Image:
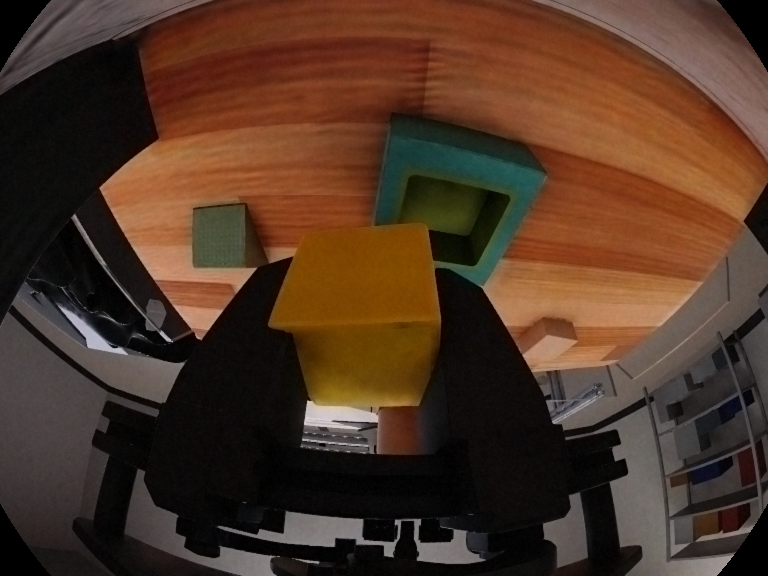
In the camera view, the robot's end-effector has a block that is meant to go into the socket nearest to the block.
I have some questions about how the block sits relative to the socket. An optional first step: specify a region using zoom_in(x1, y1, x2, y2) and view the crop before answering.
zoom_in(210, 90, 610, 490)
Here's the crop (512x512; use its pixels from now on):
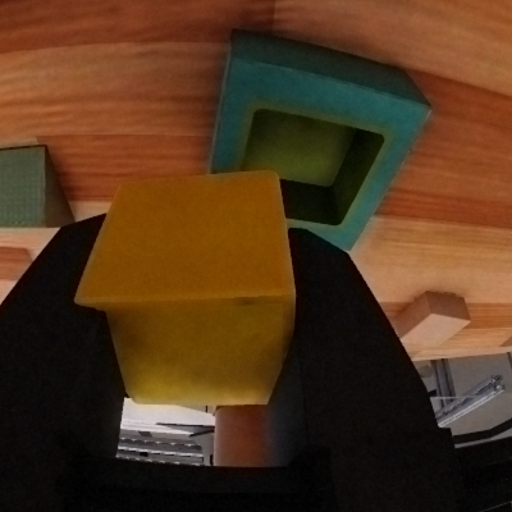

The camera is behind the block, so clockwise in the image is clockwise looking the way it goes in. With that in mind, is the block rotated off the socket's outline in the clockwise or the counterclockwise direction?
It's rotated off in the counterclockwise direction.

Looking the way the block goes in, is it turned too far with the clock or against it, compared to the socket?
Against it

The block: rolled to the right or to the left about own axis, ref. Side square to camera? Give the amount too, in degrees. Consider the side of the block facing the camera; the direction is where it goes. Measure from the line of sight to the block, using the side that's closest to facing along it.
12° left

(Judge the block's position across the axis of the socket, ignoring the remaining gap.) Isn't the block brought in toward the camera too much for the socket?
Yes

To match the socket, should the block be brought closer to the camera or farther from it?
Farther

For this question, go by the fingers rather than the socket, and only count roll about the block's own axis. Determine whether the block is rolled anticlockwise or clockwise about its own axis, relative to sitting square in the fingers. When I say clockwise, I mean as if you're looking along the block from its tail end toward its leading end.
anticlockwise

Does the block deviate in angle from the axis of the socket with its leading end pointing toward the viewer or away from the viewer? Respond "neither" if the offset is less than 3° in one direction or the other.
away

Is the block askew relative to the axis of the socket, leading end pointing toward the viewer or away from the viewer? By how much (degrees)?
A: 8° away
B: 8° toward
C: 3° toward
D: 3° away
A

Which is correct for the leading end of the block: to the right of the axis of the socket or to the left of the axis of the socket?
left

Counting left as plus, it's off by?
23 mm

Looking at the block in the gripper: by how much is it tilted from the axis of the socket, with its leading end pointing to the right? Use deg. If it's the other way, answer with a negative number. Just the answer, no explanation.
-1

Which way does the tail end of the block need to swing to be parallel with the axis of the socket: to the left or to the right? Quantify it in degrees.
1° left

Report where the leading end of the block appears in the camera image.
(206, 237)

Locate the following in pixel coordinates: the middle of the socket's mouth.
(304, 174)

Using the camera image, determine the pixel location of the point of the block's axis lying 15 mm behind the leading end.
(201, 294)

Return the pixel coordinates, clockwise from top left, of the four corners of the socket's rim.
(255, 107), (386, 135), (339, 226), (230, 210)

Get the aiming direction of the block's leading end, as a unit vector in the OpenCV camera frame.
[0.03, -0.68, 0.73]

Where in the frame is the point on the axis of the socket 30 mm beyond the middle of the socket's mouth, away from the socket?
(319, 266)

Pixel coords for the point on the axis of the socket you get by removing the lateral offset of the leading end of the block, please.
(318, 258)
